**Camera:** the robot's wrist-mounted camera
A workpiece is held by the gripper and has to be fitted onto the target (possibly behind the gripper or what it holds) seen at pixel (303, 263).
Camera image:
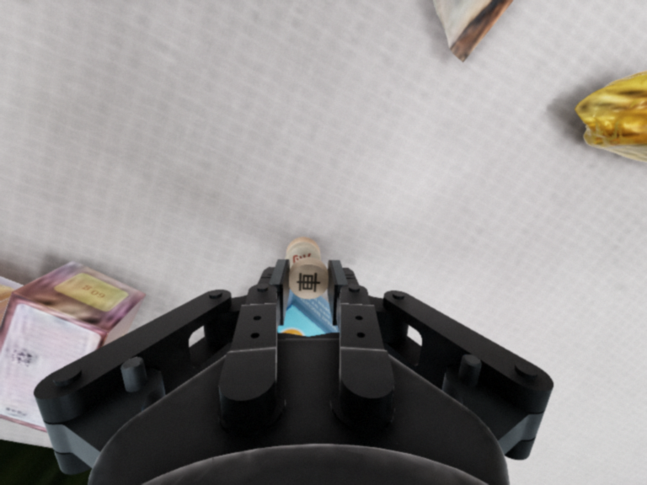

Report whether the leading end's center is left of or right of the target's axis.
right
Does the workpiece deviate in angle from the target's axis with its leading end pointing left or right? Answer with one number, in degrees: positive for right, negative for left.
1
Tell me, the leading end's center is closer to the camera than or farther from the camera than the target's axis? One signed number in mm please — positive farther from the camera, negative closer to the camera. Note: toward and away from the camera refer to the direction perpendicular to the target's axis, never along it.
0.3
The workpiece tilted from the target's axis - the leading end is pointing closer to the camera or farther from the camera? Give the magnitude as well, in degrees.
closer, 2 degrees
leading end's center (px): (308, 274)
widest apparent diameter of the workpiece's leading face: 39 px
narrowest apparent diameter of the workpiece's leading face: 34 px
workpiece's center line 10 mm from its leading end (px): (308, 281)
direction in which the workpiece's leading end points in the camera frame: [-0.04, -0.35, 0.93]
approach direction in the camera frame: [-0.06, -0.33, 0.94]
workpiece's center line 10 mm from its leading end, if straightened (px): (309, 281)
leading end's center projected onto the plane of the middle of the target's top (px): (308, 263)
